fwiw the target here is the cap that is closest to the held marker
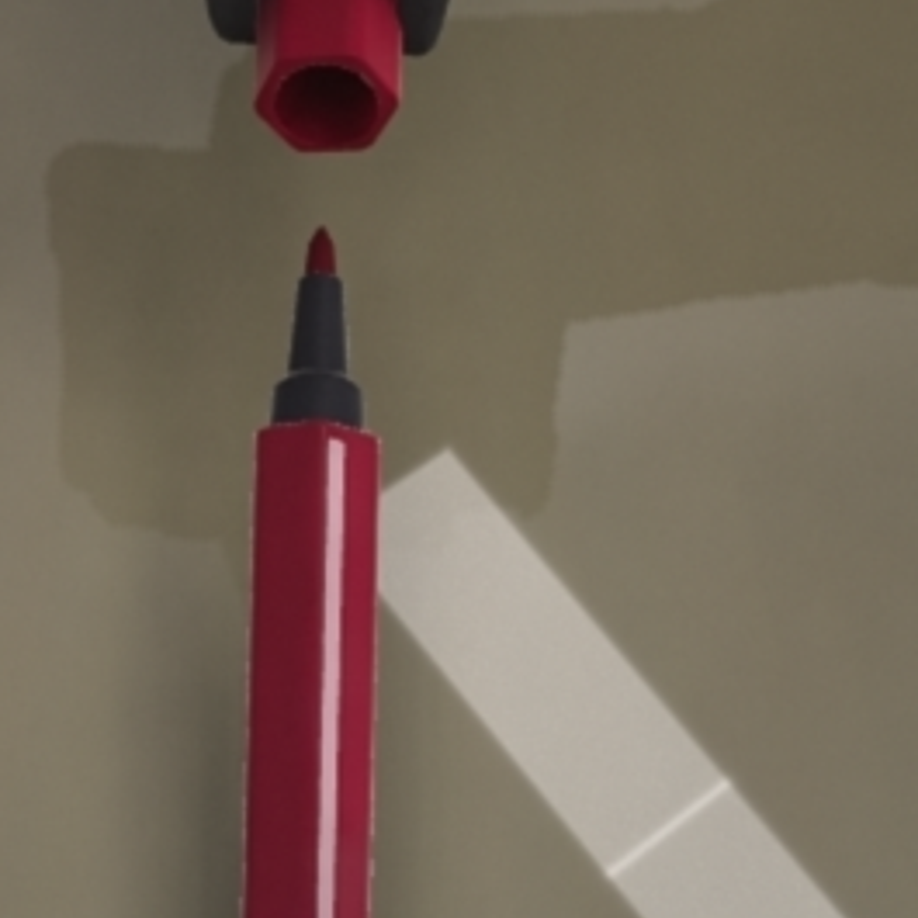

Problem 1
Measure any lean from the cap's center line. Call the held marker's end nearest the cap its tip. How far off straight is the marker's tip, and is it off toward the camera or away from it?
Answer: 11°, toward the camera
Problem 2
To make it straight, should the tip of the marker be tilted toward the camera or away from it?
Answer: The tip should be tilted 11° away from the camera.
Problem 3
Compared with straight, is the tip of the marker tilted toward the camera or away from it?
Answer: The tip is tilted 11° toward the camera.
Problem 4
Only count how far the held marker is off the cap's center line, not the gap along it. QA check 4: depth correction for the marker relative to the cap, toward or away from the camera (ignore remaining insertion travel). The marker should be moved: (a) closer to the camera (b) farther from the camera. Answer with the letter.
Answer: a
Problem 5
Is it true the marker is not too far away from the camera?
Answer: No
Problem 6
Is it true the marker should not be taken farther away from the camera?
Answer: Yes
